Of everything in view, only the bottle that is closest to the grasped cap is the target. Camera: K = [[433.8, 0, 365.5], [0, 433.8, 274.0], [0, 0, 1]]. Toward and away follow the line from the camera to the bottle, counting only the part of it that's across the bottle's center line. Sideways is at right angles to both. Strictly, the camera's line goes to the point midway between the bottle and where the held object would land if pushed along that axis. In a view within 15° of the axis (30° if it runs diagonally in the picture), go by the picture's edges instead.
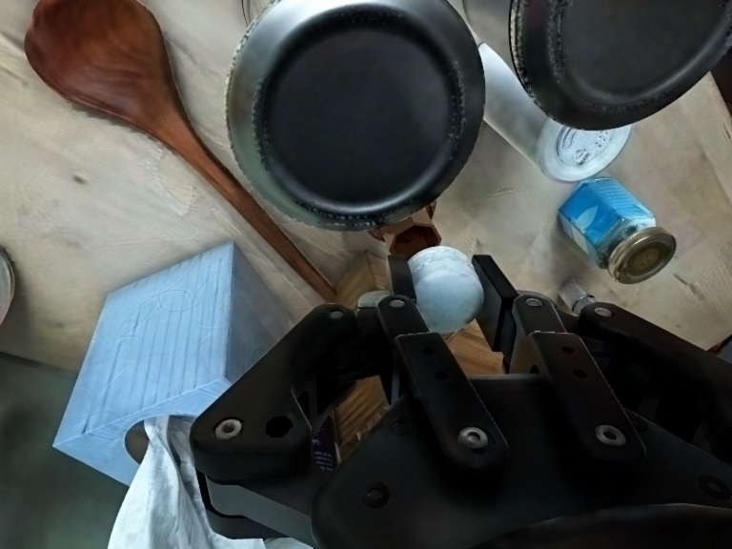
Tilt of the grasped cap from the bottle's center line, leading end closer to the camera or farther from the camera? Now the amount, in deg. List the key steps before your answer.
If it were straight, the grasped cap would be seen about 45° from end-on
It's seen about 31° from end-on
Its back end leans 45 - 31 = 14° closer to the camera, so its leading end points farther from the camera
Answer: farther, 14 degrees

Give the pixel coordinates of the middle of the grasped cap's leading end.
(437, 278)

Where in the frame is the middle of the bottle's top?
(415, 244)

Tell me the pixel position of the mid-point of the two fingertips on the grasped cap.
(436, 276)

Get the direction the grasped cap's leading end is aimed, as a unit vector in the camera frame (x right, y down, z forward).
[-0.04, -0.48, 0.88]

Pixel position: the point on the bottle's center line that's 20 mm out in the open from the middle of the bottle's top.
(429, 272)

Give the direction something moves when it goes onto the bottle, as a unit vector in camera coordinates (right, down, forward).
[-0.20, -0.63, 0.75]

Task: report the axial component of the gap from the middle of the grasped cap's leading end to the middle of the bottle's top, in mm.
24.6 mm

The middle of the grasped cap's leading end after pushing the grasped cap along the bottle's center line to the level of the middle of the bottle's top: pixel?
(419, 243)

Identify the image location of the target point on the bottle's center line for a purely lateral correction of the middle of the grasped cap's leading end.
(432, 279)

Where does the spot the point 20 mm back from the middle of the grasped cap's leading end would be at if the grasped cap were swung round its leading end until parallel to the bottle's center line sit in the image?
(454, 312)
